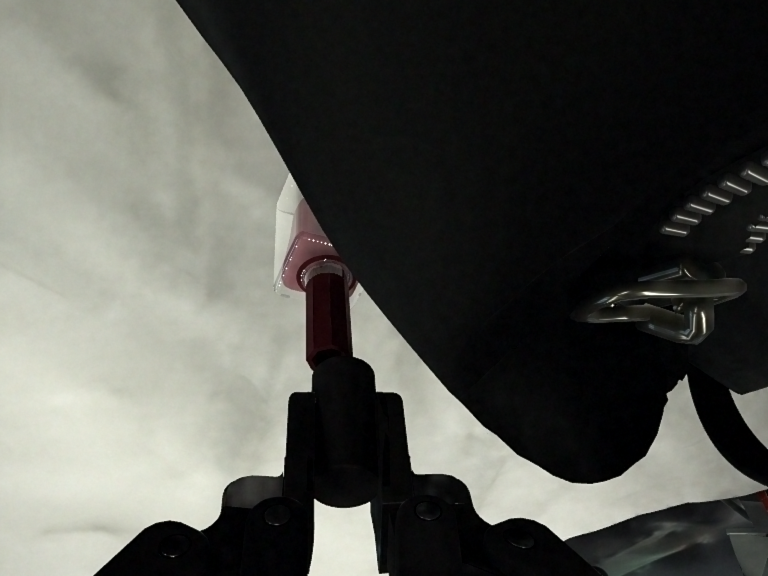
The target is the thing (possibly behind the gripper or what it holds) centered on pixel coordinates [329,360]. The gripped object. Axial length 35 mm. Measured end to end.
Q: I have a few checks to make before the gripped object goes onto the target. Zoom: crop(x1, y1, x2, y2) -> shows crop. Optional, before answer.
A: crop(210, 296, 490, 576)
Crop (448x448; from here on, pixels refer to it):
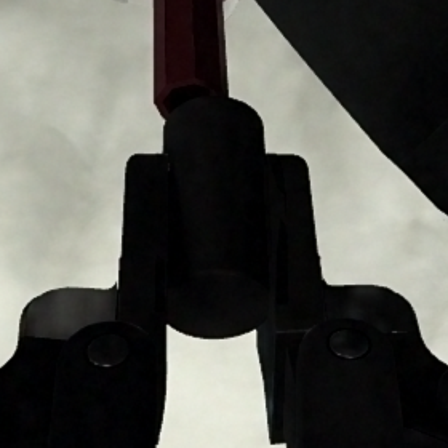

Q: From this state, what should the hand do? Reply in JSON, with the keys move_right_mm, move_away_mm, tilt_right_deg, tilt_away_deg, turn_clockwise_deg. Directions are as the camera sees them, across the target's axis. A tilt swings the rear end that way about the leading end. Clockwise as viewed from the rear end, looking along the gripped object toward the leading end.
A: {"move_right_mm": -3.5, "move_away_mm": -2.1, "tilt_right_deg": 1, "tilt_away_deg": 6, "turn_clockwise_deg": 0}
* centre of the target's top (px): (191, 102)
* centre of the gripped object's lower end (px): (213, 130)
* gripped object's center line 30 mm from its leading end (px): (216, 281)
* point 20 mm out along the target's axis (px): (195, 203)
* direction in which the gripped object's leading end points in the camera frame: [-0.06, -0.64, 0.77]
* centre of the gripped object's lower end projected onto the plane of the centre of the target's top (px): (212, 109)
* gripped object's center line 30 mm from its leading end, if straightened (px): (222, 292)
